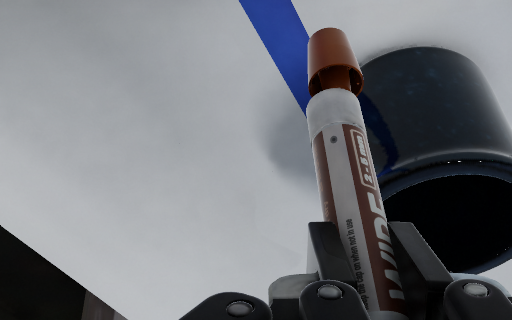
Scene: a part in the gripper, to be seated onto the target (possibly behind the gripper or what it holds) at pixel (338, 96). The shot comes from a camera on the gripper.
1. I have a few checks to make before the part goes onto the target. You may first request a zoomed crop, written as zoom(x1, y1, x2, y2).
zoom(290, 50, 410, 170)
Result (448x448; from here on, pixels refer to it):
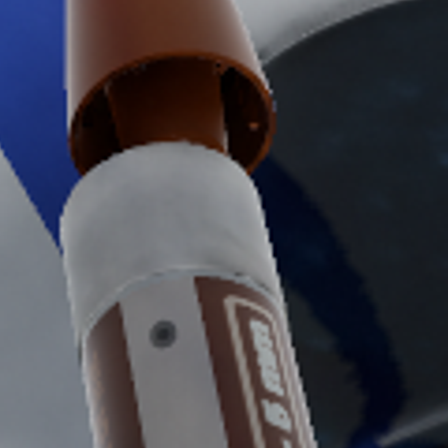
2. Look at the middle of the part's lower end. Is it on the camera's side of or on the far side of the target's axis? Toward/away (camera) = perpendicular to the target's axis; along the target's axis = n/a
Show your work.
Leading end at (159, 218), target at (180, 175)
Gap along the axis ≈ 0.5 mm
Pushed straight on, it lands at (158, 214)
Its miss has a component of 34.7 px away from the camera
Scale that way ≈ 8.24 px/mm
Offset = 34.7 / 8.24 = 4.2 mm
Final answer: far side
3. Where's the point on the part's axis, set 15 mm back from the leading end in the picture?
(181, 334)
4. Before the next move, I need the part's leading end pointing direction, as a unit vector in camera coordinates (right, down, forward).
[-0.04, -0.72, 0.70]
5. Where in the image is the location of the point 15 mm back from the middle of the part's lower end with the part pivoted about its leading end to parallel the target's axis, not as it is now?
(181, 338)
